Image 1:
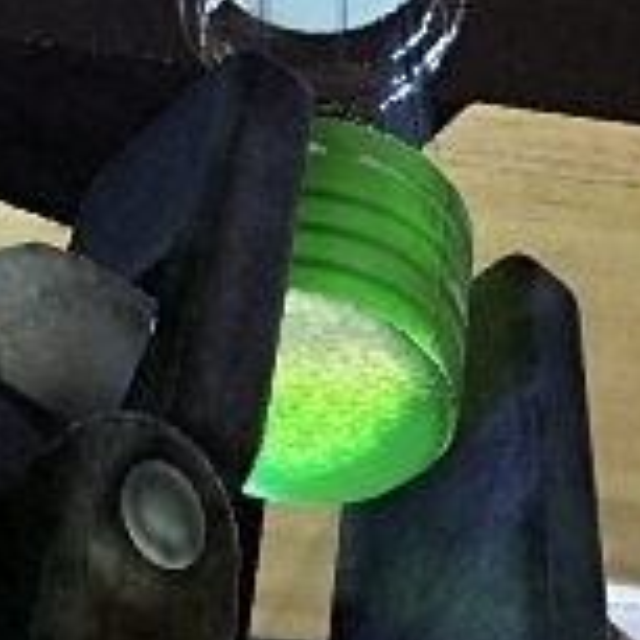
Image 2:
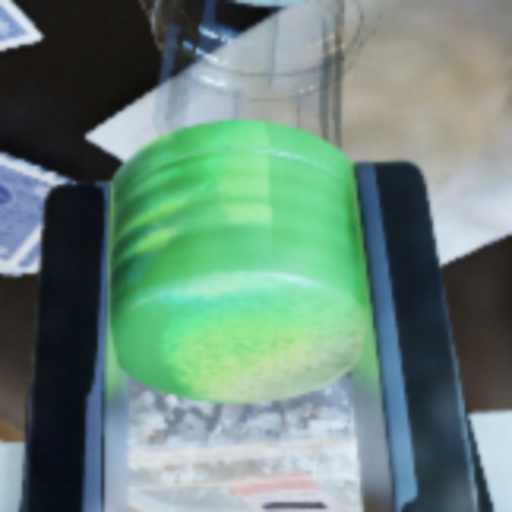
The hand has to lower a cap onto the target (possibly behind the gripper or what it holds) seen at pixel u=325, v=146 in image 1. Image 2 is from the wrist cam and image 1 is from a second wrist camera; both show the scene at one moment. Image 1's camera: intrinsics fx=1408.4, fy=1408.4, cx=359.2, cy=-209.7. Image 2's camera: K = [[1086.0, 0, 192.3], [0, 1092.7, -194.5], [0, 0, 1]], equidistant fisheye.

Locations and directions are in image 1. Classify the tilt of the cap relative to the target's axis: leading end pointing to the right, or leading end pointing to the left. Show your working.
Leading end at [322, 225]
10 mm back along its center line: [303, 324]
If it were straight, that would be at [323, 324]
The difference has a component of 19.9 px to the left
At about 12.72 px/mm, that's 19.9 / 12.72 = 1.6 mm
Its tail end leans asin(1.6 / 10) = 9° that way, so its leading end points to the right
Answer: right

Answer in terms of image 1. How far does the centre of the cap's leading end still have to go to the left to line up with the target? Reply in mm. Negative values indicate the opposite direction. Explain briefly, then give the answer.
Leading end at [322, 225], target at [325, 146]
Gap along the axis ≈ 8.3 mm
Pushed straight on, it lands at [321, 154]
Its miss has a component of 4.2 px to the left
Scale that way ≈ 11.16 px/mm
Offset = 4.2 / 11.16 = 0.4 mm
Answer: -0.4
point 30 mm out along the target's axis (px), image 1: [331, 453]
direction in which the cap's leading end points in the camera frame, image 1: [0.12, -0.51, 0.85]
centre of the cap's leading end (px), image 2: [236, 200]
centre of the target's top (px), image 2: [246, 139]
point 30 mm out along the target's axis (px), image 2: [216, 401]
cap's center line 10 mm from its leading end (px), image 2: [237, 281]
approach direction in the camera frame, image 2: [0.12, -0.62, 0.78]
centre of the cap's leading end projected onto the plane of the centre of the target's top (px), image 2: [243, 134]

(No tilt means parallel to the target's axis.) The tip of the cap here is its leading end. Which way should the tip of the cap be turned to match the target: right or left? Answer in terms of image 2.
Right

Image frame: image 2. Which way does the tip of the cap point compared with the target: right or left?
Left

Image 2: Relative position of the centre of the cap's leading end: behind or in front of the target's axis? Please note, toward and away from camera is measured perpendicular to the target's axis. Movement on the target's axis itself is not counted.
in front

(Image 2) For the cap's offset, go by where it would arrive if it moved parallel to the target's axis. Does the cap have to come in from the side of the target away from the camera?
No
